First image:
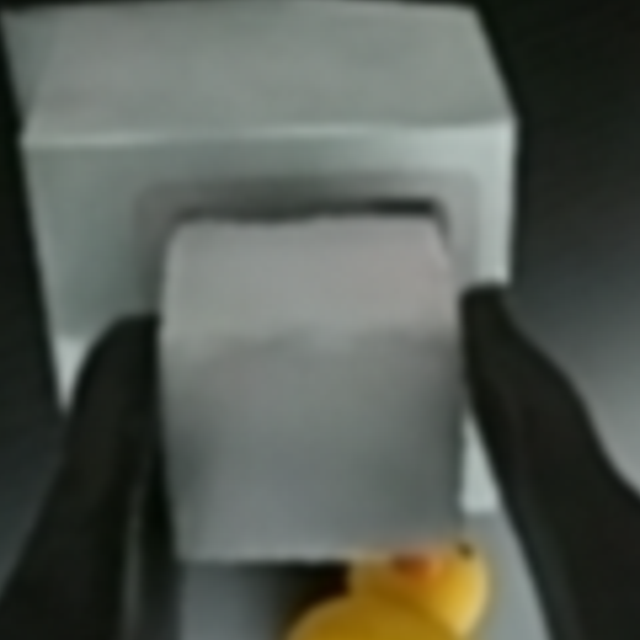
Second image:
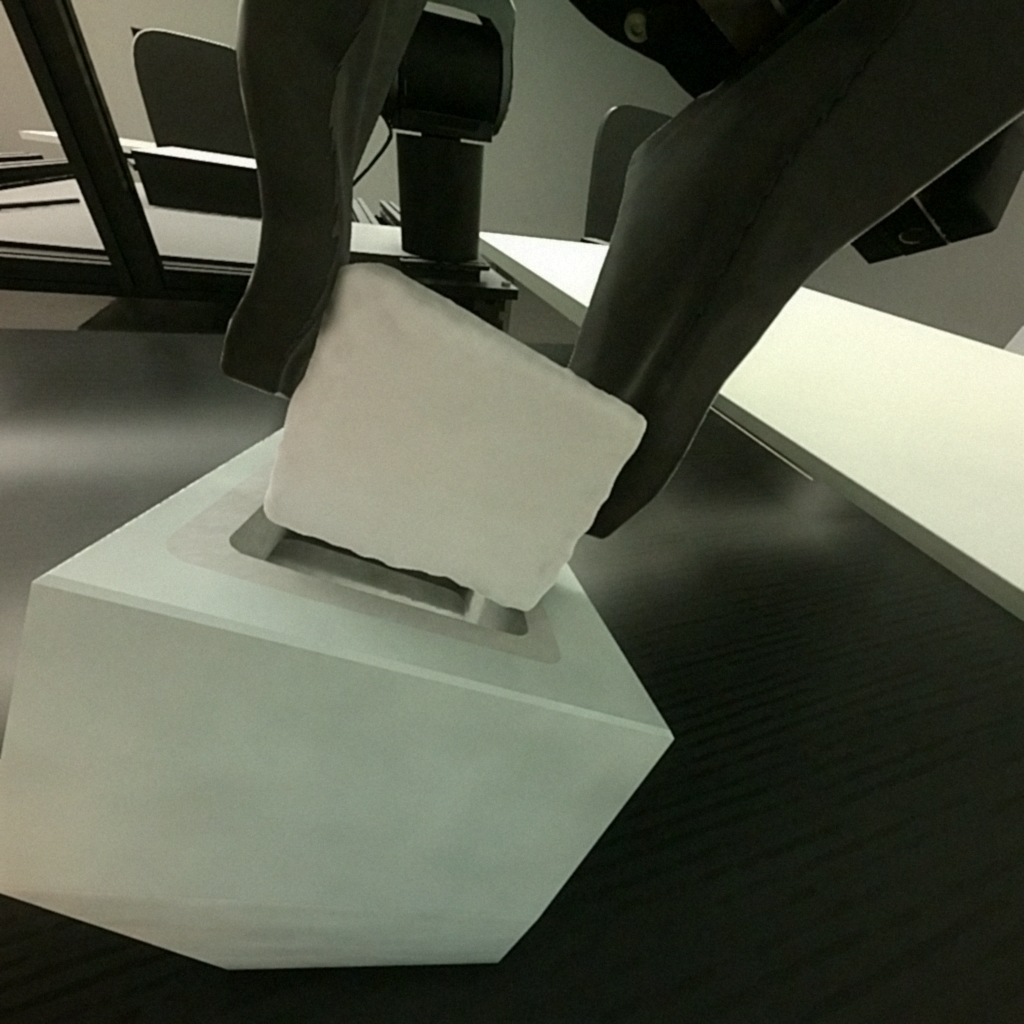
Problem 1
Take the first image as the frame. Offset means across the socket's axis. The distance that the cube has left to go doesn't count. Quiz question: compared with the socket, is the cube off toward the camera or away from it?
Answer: Toward it
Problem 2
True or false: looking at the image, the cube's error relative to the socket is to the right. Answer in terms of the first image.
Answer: False
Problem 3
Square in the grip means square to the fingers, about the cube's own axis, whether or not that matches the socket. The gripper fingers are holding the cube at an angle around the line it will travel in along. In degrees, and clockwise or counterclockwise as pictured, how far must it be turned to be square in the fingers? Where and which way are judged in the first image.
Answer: 7 degrees, counterclockwise
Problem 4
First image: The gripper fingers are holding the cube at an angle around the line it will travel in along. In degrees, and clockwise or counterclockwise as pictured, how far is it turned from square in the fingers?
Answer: 7 degrees, clockwise
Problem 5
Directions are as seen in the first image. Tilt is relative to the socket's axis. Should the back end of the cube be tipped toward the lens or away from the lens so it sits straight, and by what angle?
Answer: Away from the lens, 7°
